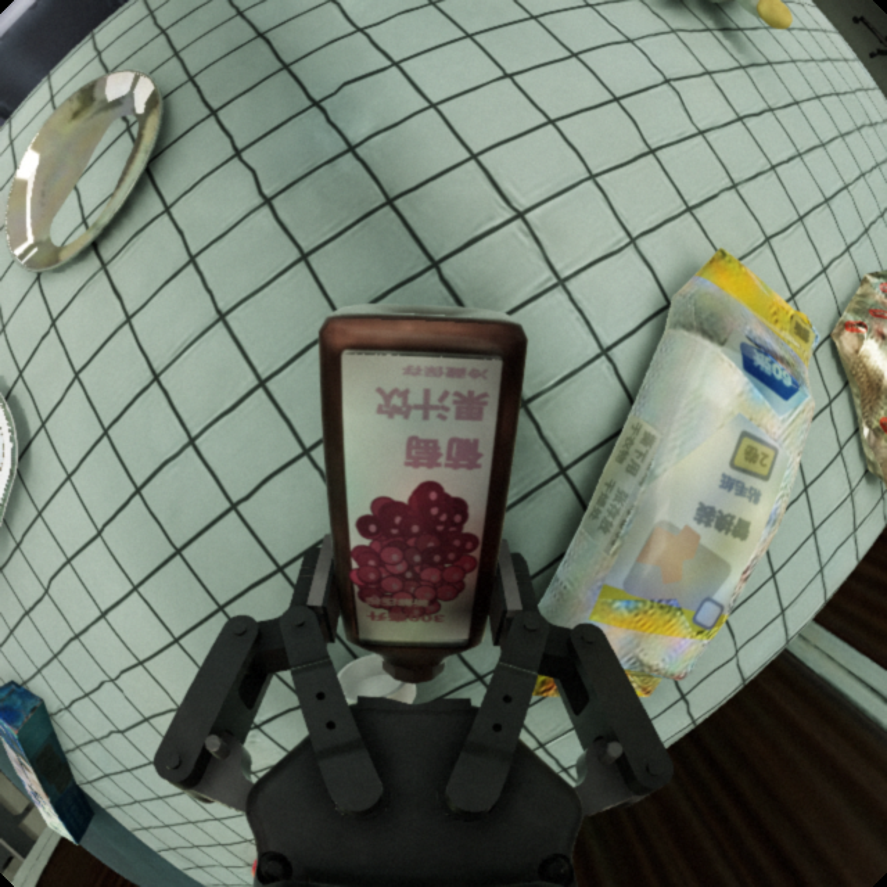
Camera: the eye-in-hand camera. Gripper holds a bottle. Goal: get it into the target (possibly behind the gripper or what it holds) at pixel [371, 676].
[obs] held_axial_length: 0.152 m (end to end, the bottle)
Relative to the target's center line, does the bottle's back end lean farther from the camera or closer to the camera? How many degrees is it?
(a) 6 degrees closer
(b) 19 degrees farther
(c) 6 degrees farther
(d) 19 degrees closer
d
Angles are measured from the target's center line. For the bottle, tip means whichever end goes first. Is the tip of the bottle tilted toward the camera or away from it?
away
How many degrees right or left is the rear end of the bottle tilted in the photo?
8° right.
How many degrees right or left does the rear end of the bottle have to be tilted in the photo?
8° left.
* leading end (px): x=413, y=657
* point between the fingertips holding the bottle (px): x=415, y=558
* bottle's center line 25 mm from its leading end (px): x=414, y=622
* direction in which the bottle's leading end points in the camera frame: [-0.05, 0.91, 0.41]
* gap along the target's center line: 6.3 mm
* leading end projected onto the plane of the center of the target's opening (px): x=416, y=667
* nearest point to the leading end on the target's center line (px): x=368, y=666
